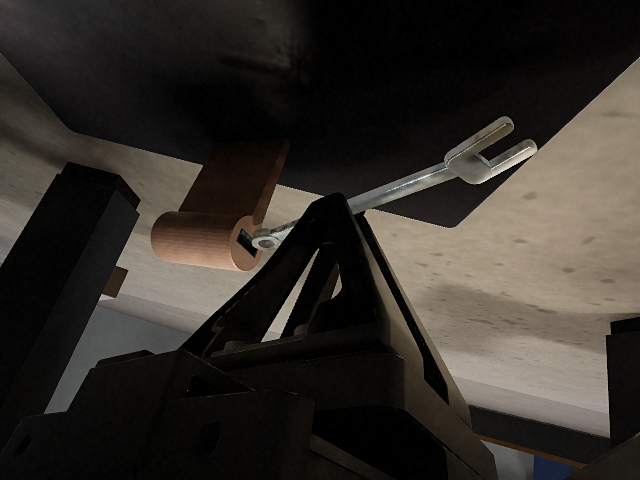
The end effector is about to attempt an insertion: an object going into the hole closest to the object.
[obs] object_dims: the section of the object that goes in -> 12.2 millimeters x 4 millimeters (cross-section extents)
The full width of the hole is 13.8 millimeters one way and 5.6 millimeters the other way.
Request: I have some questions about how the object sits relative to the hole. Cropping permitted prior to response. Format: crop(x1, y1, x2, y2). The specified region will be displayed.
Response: crop(210, 200, 310, 300)
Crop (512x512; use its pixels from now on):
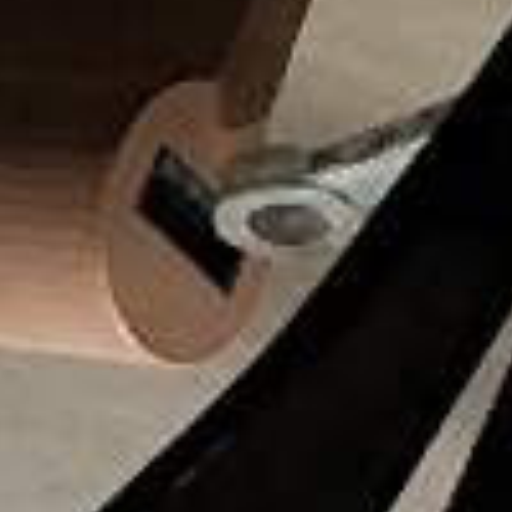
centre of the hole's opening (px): [196, 222]
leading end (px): [235, 225]
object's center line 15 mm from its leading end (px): [372, 173]
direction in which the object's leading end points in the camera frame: [-0.83, 0.29, 0.48]
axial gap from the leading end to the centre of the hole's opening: 4 mm
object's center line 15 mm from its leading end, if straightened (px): [386, 238]
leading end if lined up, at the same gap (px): [235, 225]
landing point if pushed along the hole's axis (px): [196, 221]
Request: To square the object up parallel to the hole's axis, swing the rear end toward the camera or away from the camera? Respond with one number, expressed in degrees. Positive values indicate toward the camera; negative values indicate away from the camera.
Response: -6
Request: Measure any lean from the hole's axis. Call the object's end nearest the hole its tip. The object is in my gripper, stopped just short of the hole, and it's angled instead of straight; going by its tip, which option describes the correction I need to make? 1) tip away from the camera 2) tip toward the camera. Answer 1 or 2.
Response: 2
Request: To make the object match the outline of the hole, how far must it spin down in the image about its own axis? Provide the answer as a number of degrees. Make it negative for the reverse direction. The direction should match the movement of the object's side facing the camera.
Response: -4
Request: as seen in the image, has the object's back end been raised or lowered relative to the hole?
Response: it's been raised.
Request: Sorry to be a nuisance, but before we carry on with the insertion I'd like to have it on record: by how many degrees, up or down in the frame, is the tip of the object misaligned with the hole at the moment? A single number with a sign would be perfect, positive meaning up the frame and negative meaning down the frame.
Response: -20°
